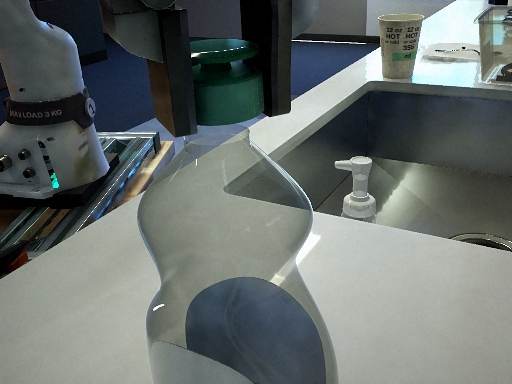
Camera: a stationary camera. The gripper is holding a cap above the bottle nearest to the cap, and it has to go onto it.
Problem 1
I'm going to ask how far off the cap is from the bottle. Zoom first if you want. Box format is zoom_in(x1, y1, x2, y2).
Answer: zoom_in(90, 20, 320, 250)
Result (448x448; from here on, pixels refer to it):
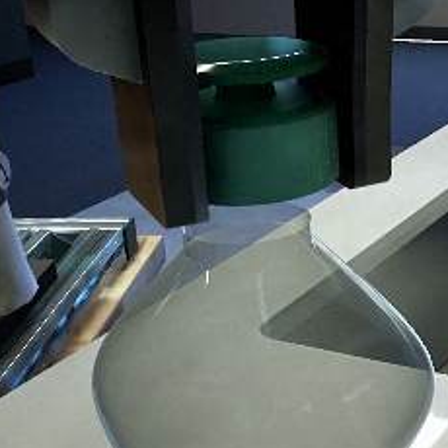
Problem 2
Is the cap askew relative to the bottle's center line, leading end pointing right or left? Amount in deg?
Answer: 0.2 degrees left
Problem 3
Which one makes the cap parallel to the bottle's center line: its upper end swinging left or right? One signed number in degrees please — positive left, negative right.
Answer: 0.2
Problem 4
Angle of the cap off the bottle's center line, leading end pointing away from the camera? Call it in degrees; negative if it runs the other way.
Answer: 0.8
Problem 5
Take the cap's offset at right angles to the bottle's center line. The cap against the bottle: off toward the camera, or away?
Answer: toward the camera
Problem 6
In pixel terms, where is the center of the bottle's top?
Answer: (248, 243)
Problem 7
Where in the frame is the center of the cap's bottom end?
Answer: (252, 177)
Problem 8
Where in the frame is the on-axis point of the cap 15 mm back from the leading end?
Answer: (245, 89)
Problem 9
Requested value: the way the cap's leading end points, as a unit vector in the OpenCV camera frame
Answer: [0.05, 0.89, 0.45]
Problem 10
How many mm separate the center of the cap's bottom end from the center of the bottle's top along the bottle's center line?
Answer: 14 mm
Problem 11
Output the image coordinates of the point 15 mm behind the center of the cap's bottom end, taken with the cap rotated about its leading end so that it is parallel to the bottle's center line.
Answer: (244, 89)
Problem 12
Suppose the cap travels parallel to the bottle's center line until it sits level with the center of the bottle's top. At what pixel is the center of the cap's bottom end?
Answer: (259, 252)
